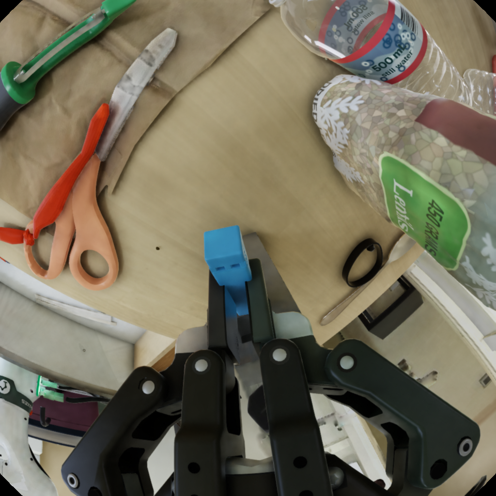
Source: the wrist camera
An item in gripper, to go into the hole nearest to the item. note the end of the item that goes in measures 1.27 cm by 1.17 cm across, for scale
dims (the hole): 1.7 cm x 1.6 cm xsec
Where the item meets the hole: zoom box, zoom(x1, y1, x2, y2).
zoom(200, 200, 350, 350)
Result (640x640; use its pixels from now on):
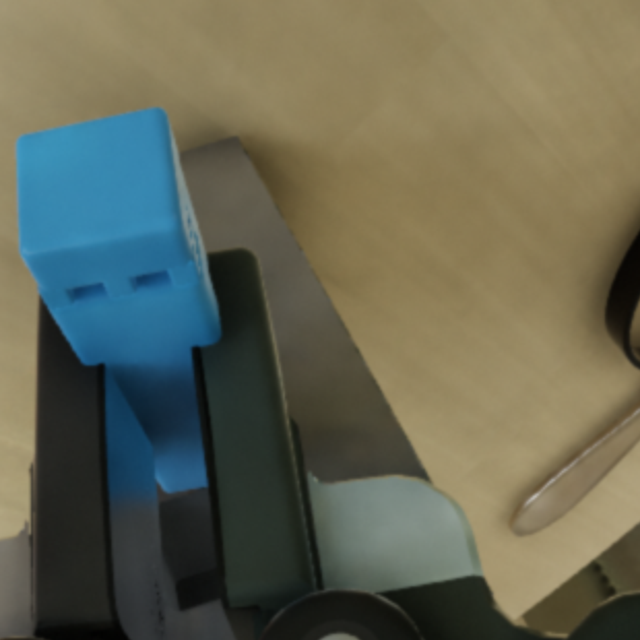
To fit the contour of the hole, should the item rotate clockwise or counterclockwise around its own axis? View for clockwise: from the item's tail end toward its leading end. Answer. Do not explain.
Counterclockwise
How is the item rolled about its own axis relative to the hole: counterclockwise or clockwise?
Clockwise
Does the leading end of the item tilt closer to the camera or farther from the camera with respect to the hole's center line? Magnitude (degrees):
Farther, 18.5°
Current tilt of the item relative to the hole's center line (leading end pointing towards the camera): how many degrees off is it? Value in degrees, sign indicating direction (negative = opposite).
-18.5
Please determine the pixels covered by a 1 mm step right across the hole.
8.3
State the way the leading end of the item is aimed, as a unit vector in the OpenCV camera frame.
[0.14, 0.53, 0.84]
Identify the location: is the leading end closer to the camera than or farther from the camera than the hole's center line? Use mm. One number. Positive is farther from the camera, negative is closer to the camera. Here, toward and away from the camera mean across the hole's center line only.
12
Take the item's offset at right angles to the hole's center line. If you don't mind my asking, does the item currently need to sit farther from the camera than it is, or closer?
closer
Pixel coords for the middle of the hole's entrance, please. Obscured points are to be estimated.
(221, 538)
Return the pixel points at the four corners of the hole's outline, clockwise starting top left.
(139, 508), (268, 467), (310, 568), (170, 614)
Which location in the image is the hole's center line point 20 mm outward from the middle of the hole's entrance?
(193, 440)
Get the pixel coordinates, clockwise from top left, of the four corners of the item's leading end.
(154, 413), (250, 396), (265, 479), (165, 497)
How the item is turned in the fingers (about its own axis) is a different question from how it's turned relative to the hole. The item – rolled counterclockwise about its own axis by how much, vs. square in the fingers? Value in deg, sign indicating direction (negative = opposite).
1.0
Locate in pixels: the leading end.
(208, 446)
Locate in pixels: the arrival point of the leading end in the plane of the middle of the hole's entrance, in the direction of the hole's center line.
(212, 461)
